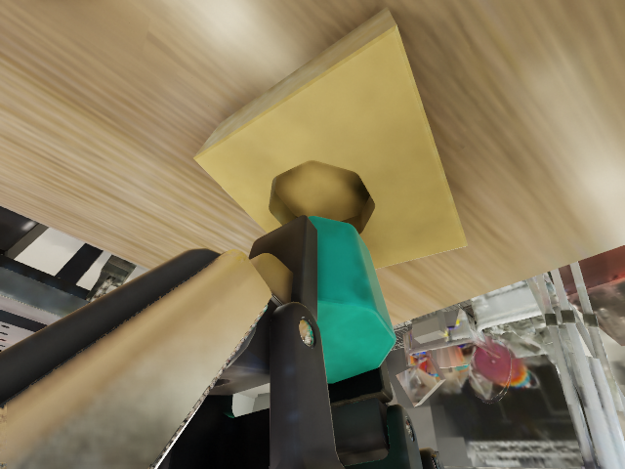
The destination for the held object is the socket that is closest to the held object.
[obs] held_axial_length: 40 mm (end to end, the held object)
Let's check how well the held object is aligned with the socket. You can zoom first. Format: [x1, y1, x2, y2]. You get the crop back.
[160, 30, 490, 360]
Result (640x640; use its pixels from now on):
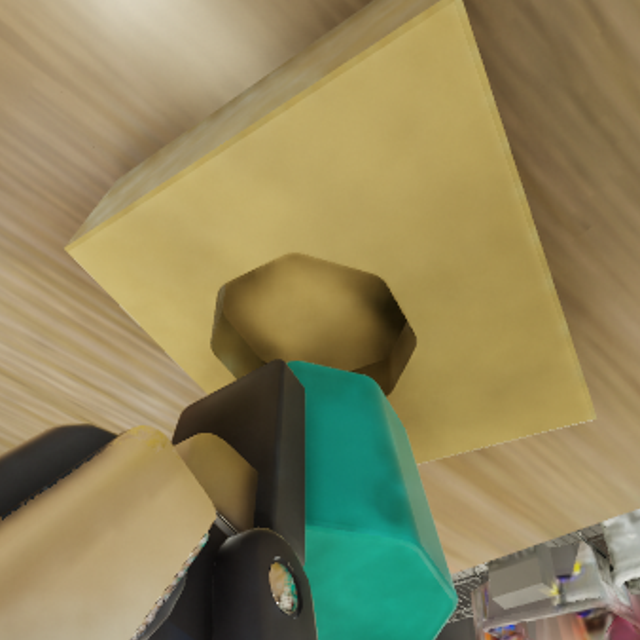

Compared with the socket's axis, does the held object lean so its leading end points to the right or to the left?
Left

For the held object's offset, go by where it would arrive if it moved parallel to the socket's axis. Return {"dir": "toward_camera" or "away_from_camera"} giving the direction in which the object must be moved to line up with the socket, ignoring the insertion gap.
{"dir": "toward_camera"}

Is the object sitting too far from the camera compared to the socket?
Yes

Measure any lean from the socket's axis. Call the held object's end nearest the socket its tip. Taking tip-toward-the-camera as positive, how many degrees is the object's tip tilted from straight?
-12 degrees

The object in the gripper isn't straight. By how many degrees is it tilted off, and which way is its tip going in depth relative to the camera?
12°, tip away from the camera

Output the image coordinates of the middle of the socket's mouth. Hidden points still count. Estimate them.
[310, 345]

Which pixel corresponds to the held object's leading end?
[308, 441]

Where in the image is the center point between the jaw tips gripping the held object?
[305, 469]

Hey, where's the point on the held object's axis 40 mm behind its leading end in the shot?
[317, 621]

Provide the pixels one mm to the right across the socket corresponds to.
5.1

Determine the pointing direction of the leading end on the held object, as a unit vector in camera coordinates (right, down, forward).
[-0.01, -0.57, 0.82]

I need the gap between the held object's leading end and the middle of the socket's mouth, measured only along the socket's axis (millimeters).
10 mm

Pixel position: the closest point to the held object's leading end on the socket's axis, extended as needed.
[305, 381]

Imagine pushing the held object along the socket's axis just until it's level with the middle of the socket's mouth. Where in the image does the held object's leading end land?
[313, 405]
